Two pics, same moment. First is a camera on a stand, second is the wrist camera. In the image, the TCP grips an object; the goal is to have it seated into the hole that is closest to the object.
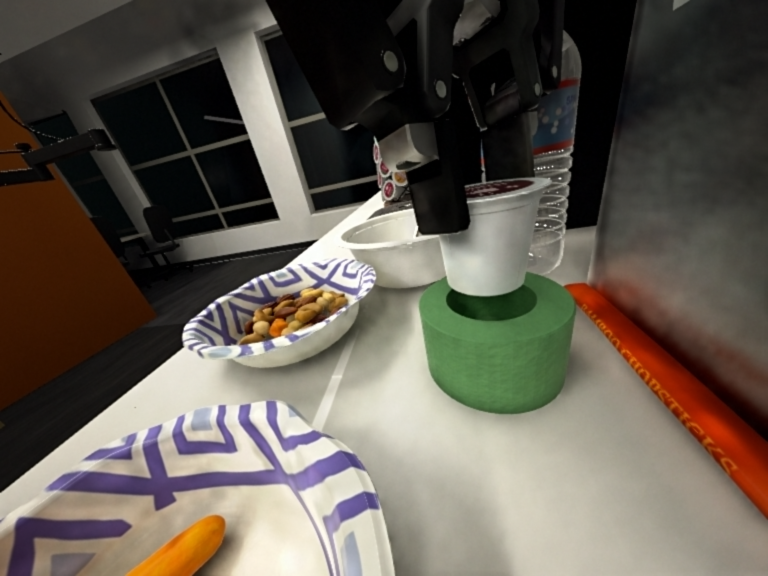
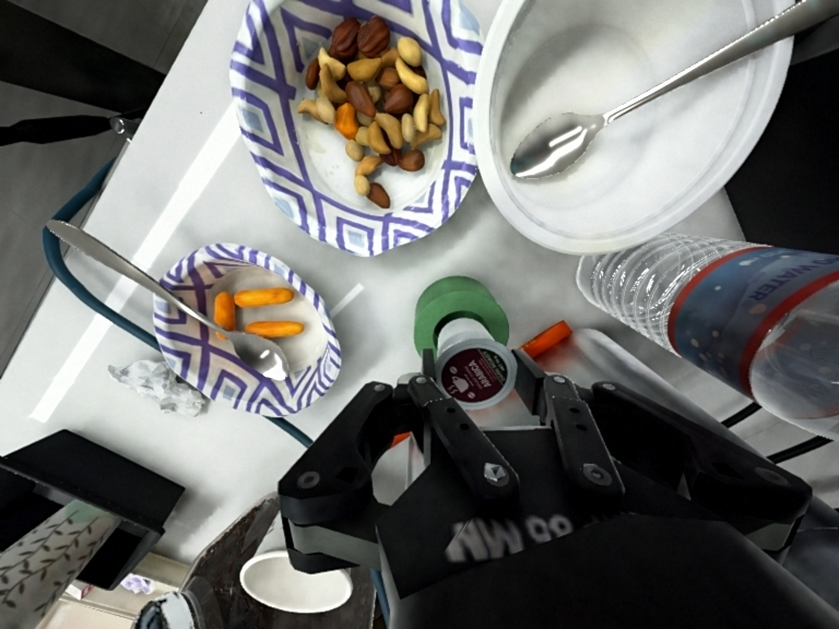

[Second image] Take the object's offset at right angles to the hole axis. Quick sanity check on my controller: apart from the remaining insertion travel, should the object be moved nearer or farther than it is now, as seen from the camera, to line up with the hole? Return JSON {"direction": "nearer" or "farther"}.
{"direction": "farther"}
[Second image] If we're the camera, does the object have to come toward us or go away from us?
away from us
